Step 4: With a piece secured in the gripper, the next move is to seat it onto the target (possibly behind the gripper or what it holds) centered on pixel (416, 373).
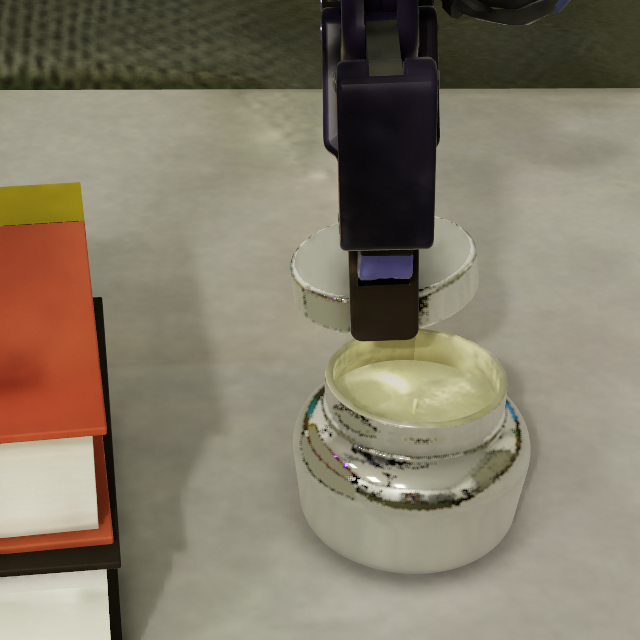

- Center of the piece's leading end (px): [385, 287]
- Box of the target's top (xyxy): [324, 326, 507, 425]
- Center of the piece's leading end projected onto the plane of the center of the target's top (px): [383, 336]
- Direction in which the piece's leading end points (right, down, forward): [0.12, 0.86, 0.50]
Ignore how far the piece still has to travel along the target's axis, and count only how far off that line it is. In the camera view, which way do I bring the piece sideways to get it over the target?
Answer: To the right
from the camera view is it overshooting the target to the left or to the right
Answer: to the left
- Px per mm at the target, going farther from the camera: 1.6
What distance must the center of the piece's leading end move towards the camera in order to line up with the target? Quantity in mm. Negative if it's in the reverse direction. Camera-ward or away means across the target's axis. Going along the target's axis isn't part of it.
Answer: 23
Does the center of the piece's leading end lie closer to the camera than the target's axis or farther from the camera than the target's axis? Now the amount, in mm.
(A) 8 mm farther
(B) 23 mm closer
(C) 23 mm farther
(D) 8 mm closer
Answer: C
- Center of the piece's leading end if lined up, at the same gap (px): [420, 323]
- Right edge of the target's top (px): [508, 379]
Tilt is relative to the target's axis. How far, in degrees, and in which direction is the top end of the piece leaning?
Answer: 8° to the left
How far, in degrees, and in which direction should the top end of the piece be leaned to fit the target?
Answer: 8° to the right
